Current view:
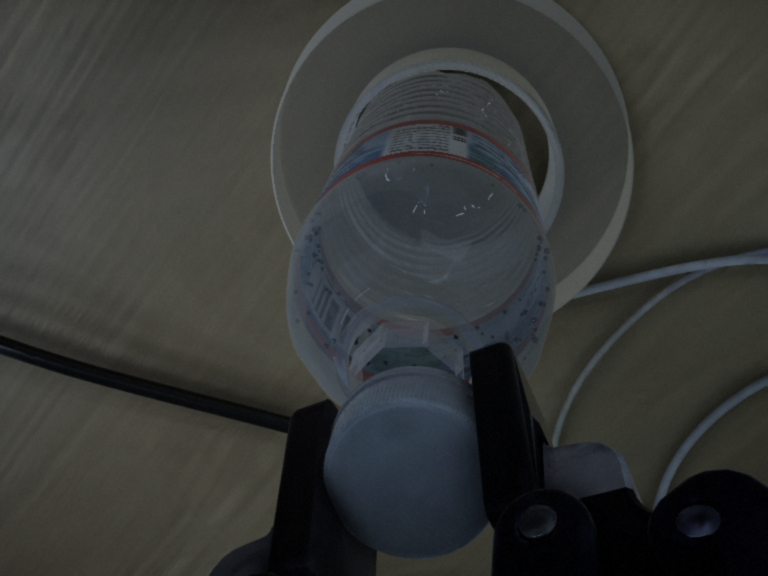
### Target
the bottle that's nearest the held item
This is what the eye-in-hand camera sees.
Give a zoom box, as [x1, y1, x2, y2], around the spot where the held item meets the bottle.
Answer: [240, 216, 600, 576]
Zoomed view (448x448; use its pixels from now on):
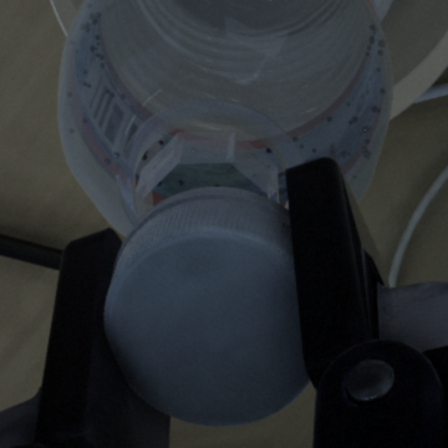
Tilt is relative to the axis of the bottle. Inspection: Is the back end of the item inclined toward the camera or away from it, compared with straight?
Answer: The back end is inclined 6° toward the camera.
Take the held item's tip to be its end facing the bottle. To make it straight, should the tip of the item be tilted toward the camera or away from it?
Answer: The tip should be tilted 6° toward the camera.
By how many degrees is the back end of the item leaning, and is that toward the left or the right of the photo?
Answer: 3°, toward the left.
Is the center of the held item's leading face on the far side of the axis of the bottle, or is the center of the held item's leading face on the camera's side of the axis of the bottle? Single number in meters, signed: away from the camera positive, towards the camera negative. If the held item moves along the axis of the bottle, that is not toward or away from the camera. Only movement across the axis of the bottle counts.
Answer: -0.004
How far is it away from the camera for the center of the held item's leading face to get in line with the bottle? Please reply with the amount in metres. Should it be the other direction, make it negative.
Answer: +0.004
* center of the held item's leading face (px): [221, 287]
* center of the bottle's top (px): [207, 218]
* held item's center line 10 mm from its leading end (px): [214, 324]
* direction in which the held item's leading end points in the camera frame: [0.13, -0.28, 0.95]
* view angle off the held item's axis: 27°
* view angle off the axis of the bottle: 29°
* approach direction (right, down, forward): [0.09, -0.38, 0.92]
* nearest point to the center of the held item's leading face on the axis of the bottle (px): [194, 313]
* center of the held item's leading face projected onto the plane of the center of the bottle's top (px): [230, 195]
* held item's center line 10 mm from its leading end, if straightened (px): [217, 331]
